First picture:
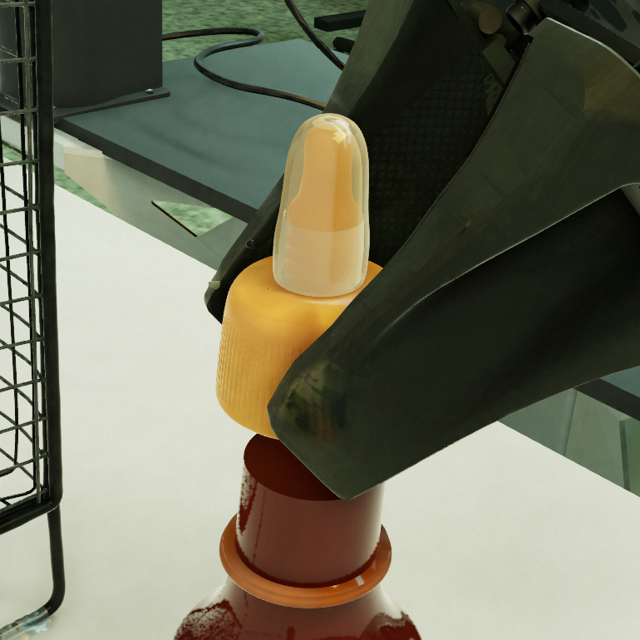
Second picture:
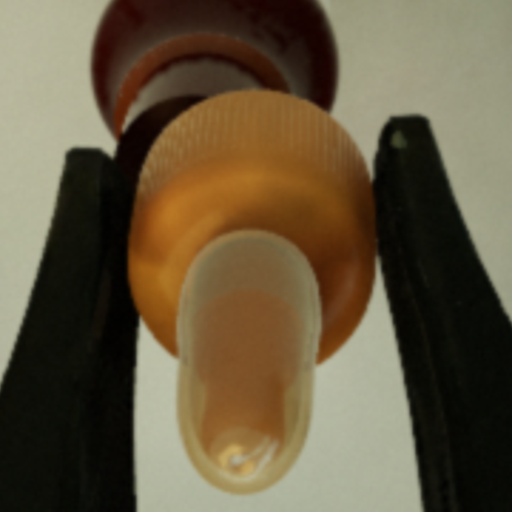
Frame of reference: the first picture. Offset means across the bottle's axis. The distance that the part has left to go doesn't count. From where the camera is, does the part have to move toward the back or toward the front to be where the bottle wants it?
front
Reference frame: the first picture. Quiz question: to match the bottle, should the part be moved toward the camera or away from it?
Toward it
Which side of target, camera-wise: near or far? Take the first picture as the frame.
Far.
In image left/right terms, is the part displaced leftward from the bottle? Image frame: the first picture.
Yes
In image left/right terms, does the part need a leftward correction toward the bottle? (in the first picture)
No
